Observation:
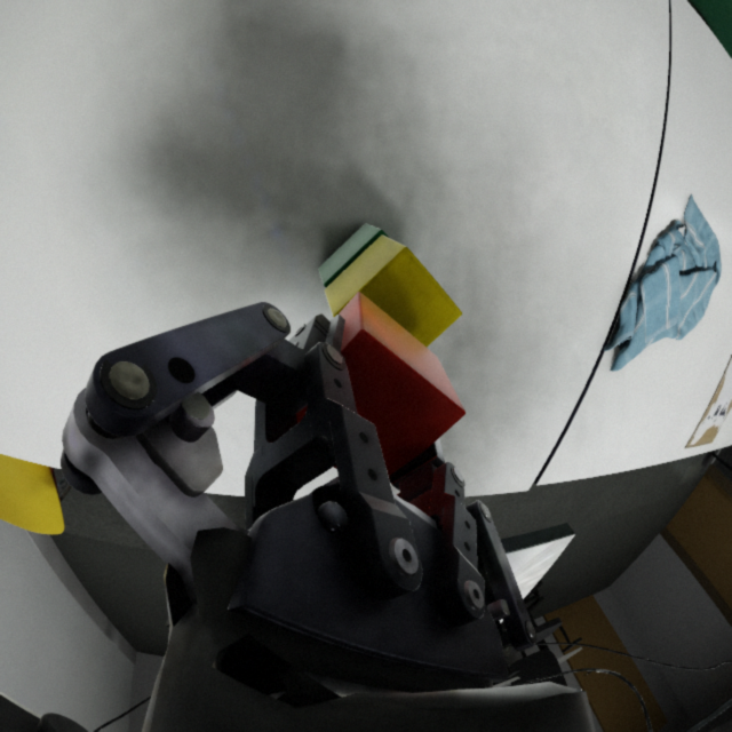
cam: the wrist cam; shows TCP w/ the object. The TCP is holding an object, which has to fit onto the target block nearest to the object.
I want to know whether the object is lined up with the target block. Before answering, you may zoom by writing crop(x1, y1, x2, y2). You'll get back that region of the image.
crop(170, 180, 560, 570)
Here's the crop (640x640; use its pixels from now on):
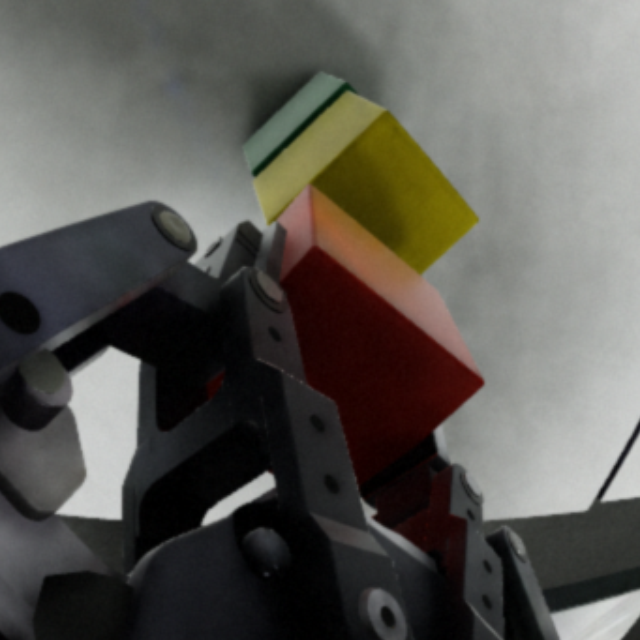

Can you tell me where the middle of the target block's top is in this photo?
[379, 221]

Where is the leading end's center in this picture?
[318, 300]

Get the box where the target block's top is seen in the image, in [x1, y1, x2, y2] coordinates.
[264, 108, 482, 322]

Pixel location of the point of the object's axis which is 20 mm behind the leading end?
[321, 334]

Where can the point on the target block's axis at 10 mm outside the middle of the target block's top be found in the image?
[389, 233]

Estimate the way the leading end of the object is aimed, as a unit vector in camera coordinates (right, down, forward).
[-0.04, -0.44, 0.90]

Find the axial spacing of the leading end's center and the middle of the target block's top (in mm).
16

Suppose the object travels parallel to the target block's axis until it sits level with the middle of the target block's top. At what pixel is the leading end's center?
[308, 277]

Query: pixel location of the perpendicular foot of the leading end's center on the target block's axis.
[396, 241]

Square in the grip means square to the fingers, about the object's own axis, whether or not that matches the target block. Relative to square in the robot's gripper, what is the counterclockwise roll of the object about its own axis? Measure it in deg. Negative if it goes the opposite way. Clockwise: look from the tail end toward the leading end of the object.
7

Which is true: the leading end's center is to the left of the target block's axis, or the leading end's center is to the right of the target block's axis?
Left

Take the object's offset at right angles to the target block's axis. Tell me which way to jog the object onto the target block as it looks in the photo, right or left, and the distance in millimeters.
Right, 22 millimeters

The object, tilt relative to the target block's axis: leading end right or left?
Right

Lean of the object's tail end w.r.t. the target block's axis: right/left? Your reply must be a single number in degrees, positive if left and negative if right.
9

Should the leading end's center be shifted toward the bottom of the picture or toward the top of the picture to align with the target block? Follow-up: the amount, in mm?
17 mm up

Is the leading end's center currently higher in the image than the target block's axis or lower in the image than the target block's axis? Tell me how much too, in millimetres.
17 mm lower

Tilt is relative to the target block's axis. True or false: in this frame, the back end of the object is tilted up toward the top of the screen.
True

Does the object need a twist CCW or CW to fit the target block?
It needs a 6° twist CW.
